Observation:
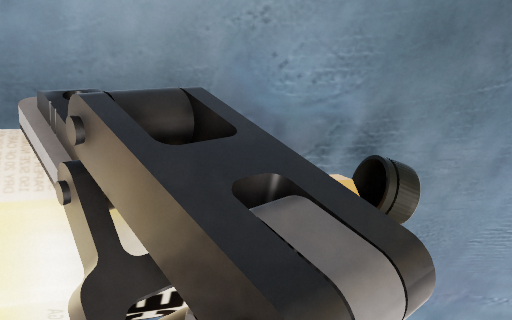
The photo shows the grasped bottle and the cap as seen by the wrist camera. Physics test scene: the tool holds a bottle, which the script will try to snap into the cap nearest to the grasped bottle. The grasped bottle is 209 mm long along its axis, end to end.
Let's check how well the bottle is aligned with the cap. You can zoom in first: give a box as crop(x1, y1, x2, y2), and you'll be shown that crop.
crop(300, 140, 440, 280)
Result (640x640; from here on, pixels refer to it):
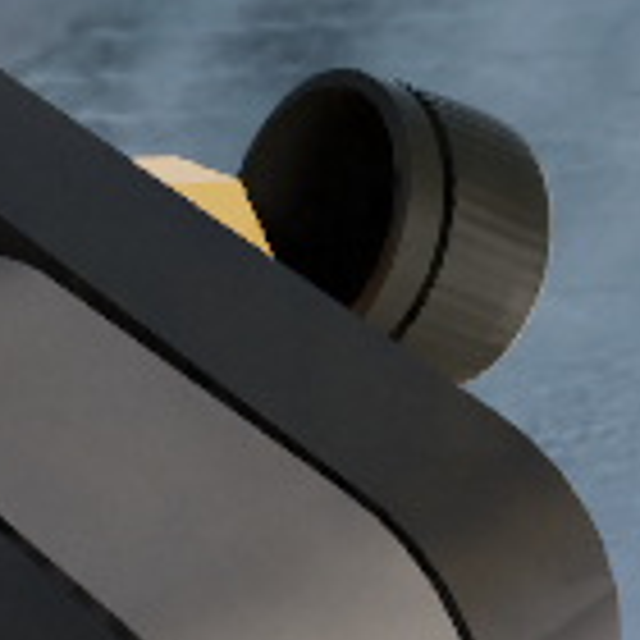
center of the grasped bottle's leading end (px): (192, 281)
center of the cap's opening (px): (307, 214)
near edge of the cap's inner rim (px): (389, 232)
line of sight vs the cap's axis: 56 deg
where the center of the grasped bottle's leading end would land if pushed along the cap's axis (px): (258, 298)
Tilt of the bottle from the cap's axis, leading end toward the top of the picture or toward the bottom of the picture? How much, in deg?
15 deg up
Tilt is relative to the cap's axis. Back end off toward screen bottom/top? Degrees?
Toward screen bottom, 15°
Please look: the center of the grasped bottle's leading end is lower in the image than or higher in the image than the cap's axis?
lower
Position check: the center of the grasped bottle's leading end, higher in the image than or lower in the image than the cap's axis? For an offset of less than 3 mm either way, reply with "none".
lower
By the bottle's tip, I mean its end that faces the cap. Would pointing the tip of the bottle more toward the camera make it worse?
No
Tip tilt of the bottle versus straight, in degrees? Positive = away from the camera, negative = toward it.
+11°
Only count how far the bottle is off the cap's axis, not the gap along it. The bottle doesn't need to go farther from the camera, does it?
No, it doesn't.
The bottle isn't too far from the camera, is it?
Yes, it is.
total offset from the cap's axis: 10.1 mm
